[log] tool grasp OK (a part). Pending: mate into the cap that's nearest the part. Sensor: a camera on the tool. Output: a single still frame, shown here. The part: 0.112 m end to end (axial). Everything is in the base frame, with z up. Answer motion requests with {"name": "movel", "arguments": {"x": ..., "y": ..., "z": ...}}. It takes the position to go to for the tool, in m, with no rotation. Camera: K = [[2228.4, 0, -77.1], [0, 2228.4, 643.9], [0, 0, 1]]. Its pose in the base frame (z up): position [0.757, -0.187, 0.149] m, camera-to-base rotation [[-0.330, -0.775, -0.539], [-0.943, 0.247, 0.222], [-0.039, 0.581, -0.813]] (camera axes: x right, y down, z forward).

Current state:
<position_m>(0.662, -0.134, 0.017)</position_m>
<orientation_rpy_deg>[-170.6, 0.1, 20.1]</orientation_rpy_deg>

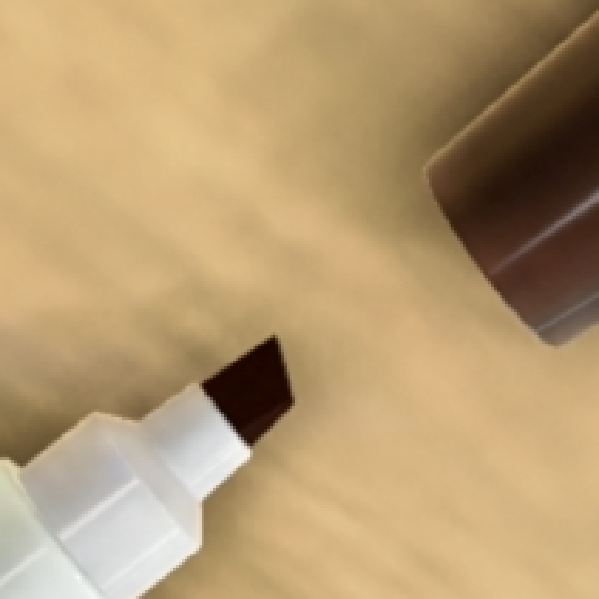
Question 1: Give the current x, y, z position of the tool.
(0.662, -0.134, 0.017)
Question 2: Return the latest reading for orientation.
[-170.6, 0.1, 20.1]
